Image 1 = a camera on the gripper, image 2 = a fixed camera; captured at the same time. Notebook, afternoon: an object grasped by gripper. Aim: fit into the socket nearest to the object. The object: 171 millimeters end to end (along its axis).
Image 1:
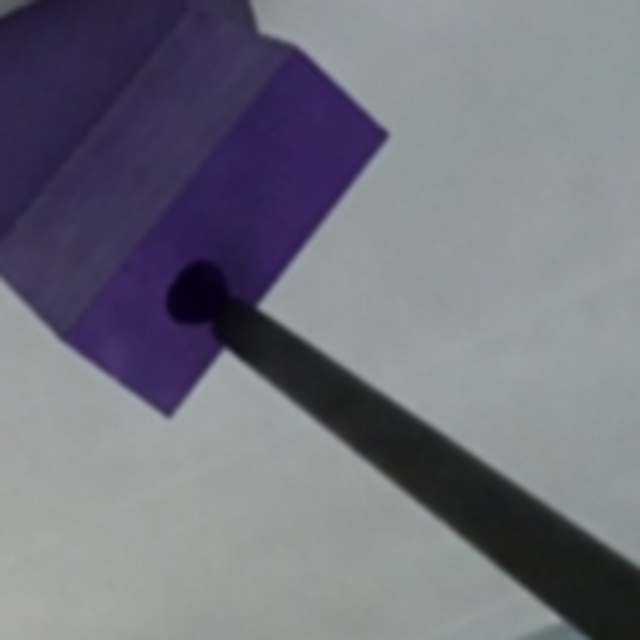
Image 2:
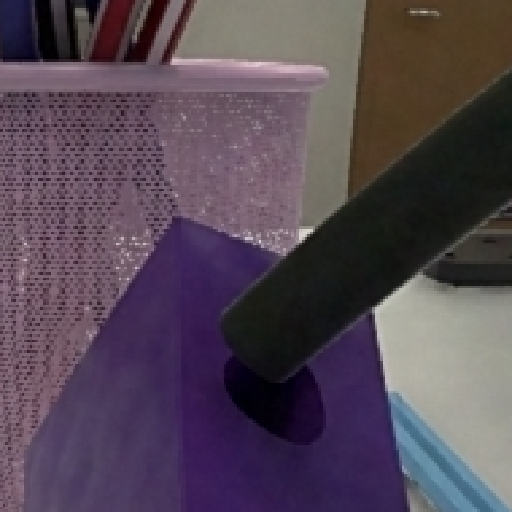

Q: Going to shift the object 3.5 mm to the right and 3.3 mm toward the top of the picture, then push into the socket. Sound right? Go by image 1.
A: Not yet. That move goes the wrong way. Tilt the object's rear end 6° to the right and 6° toward the bottom of the picture, pivoting on its leading end. Shift the object 3.5 mm to the left and 3.3 mm toward the top of the picture. Then push it straight in.
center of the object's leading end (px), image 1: (234, 322)
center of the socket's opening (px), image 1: (198, 294)
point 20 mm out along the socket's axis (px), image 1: (257, 339)
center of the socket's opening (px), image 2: (277, 391)
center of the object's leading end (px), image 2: (257, 340)
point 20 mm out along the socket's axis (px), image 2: (426, 235)
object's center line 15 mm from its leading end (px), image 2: (393, 225)
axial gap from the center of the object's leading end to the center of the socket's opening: 4.9 mm
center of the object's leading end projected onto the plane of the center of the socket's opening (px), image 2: (227, 376)
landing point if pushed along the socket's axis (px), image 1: (221, 312)
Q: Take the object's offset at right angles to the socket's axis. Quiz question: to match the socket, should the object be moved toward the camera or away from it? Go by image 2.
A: Away from it
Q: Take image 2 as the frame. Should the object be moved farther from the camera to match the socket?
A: Yes
